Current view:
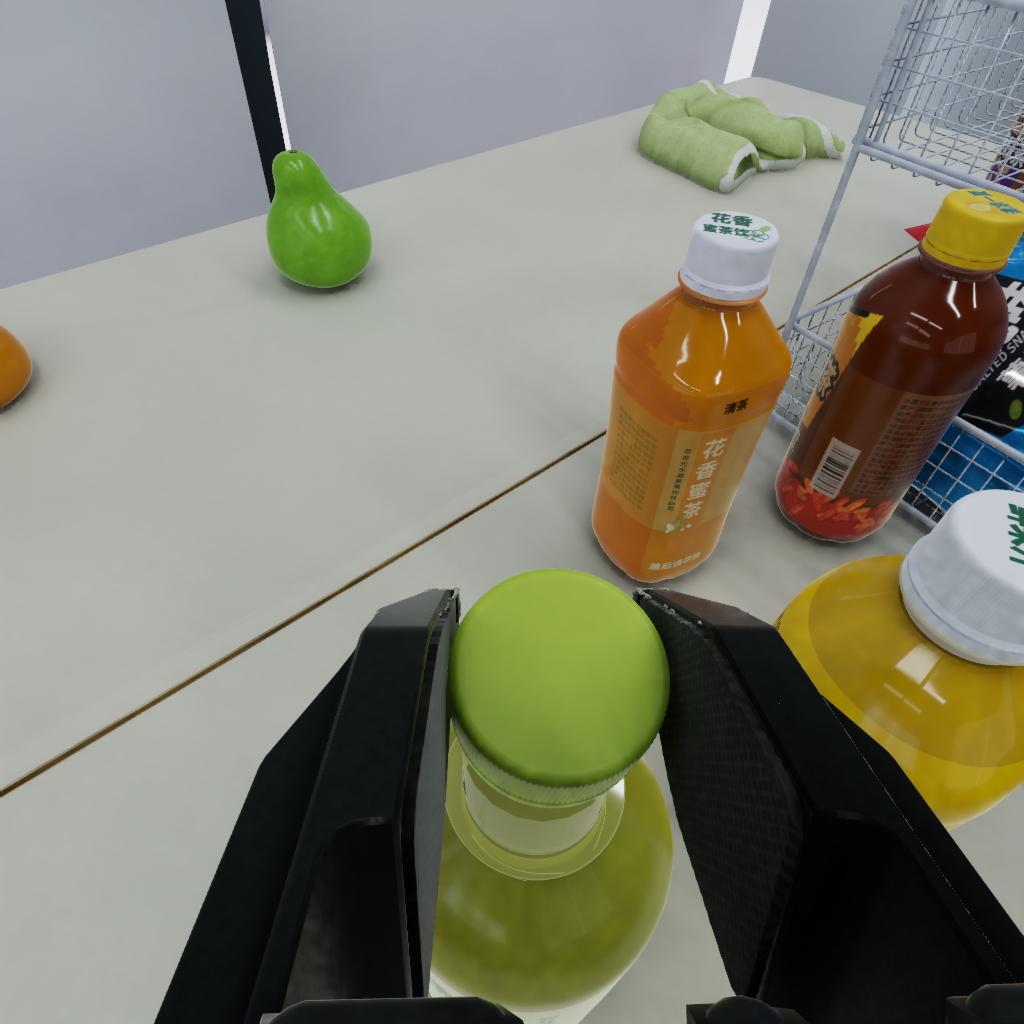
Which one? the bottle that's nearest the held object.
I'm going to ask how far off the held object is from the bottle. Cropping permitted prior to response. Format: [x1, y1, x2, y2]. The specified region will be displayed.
[410, 540, 730, 860]
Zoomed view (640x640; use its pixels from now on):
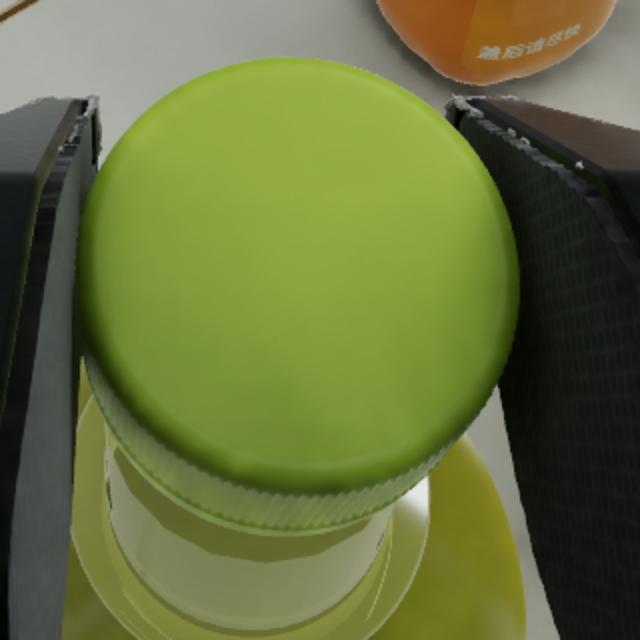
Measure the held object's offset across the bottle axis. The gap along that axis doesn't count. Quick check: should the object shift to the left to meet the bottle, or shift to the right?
It should shift to the left.
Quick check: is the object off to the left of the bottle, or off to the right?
It's off to the right.
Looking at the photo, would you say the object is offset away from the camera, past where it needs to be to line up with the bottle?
Yes
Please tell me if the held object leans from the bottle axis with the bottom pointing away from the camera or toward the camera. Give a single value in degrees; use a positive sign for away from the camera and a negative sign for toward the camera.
11.4
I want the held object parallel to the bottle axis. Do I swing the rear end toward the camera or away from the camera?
Away
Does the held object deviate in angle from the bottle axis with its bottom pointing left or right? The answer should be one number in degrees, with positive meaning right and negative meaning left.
-2.1
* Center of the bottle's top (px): (260, 397)
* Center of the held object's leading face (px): (278, 326)
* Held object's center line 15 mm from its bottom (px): (295, 266)
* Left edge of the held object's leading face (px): (88, 293)
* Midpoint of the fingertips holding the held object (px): (273, 107)
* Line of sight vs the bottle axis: 23.7 degrees
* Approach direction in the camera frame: [-0.02, 0.67, 0.74]
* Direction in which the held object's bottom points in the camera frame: [-0.03, 0.51, 0.86]
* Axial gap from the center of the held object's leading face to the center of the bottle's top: 6 mm
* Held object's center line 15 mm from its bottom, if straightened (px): (292, 223)
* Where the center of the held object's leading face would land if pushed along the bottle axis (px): (273, 359)
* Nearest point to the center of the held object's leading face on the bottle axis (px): (264, 364)
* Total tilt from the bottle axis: 11.6 degrees
